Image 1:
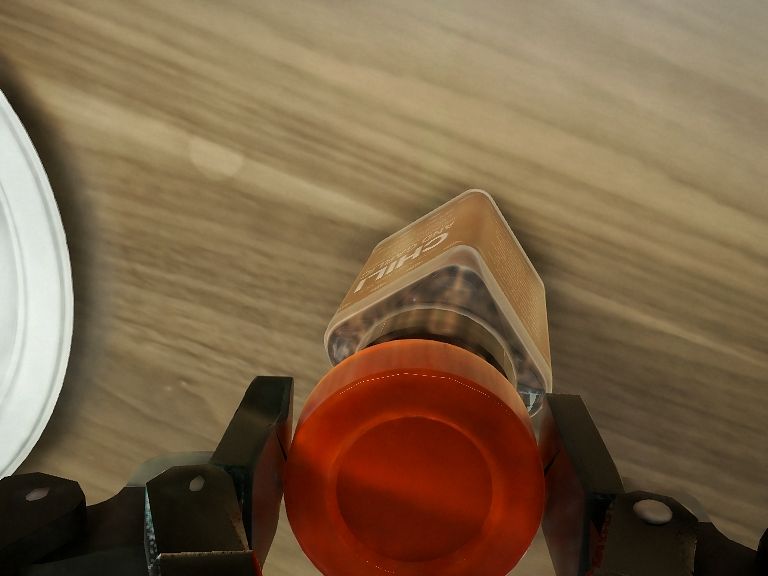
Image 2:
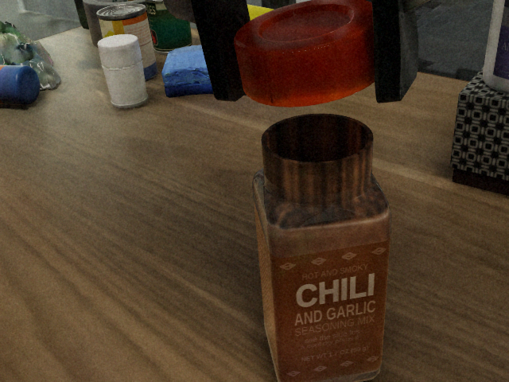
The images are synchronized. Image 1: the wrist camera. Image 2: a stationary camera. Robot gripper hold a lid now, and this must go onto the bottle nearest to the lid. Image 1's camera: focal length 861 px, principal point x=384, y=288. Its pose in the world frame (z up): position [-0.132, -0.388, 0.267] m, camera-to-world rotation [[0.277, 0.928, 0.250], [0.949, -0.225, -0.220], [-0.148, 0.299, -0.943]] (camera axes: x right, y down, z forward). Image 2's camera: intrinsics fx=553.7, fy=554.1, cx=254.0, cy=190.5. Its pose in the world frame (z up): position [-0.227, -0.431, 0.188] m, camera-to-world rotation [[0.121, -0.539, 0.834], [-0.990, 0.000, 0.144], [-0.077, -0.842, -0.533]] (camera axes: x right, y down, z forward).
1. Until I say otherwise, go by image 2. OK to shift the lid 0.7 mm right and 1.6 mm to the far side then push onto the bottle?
Not yet. Tilt the lid's rear end 7 deg right and 3 deg to the far side, pivoting on its leading end. Then make that move, and push it straight on.
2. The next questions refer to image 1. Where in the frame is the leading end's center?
x=414, y=455
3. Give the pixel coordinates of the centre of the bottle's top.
x=426, y=410
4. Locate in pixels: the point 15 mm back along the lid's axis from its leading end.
x=413, y=491
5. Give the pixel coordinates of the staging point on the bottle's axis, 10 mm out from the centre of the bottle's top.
x=420, y=431
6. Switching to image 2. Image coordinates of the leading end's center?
x=313, y=73
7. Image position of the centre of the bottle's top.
x=316, y=136
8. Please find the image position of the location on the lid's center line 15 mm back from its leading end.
x=305, y=26
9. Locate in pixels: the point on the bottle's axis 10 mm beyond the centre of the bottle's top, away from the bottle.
x=316, y=109
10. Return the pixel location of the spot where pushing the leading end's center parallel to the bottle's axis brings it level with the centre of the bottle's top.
x=314, y=139
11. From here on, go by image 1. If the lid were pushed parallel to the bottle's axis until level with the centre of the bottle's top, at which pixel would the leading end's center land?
x=426, y=402
